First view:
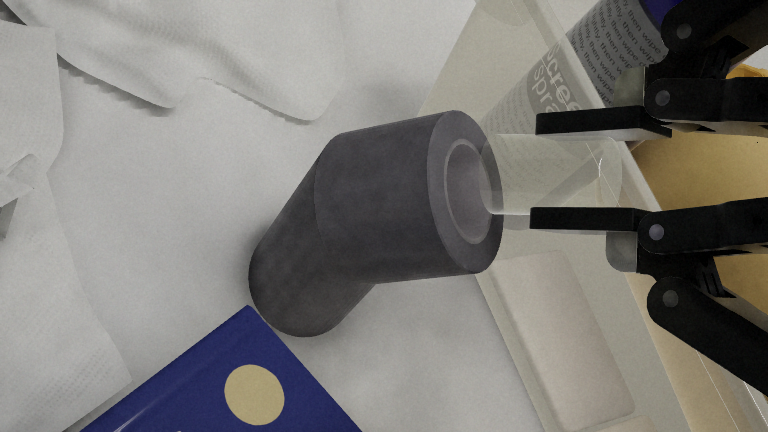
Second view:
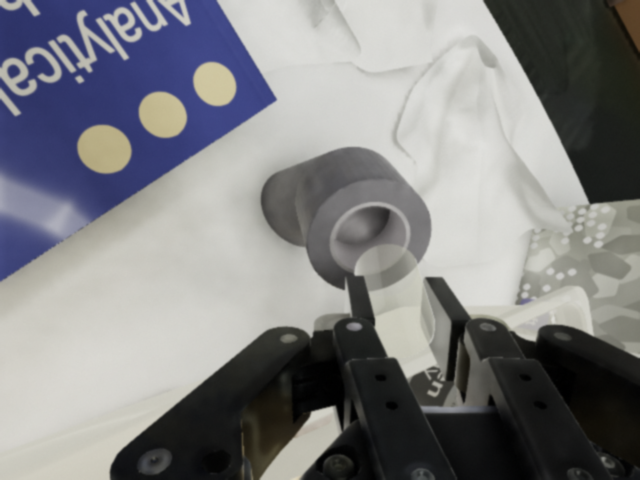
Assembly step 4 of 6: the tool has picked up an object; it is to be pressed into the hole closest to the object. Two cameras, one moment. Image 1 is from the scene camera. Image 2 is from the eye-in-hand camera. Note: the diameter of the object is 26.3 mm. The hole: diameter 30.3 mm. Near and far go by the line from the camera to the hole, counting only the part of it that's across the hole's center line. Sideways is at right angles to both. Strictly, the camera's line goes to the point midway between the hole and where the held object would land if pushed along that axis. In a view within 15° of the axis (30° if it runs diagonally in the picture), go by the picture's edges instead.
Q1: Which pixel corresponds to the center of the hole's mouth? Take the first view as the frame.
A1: (469, 191)
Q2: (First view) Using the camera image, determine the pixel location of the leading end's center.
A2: (495, 174)
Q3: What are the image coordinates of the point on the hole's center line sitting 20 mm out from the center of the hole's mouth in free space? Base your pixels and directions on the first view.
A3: (527, 182)
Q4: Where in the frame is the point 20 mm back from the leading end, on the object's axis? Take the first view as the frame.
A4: (553, 174)
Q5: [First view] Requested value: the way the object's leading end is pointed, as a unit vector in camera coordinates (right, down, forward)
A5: [-0.86, -0.03, 0.51]
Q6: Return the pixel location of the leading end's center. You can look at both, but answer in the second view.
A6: (386, 271)
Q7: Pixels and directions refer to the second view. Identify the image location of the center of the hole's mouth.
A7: (370, 239)
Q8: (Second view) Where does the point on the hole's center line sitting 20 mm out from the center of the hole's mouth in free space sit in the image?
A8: (384, 265)
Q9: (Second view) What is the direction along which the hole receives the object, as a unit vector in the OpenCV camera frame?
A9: [-0.16, -0.48, 0.87]
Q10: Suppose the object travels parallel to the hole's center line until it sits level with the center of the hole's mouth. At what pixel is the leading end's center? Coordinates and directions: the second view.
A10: (383, 266)
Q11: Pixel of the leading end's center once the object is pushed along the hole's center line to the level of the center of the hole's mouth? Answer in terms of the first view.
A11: (486, 175)
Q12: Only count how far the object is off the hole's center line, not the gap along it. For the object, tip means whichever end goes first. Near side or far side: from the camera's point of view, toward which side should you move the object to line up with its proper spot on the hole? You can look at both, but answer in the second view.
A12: Near side
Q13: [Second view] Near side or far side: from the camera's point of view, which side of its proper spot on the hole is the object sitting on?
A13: Far side
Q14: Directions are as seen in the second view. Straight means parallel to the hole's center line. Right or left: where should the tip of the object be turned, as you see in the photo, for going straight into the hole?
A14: left
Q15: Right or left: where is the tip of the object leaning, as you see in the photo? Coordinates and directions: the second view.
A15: right
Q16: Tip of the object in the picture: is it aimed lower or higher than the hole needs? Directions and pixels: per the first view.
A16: higher
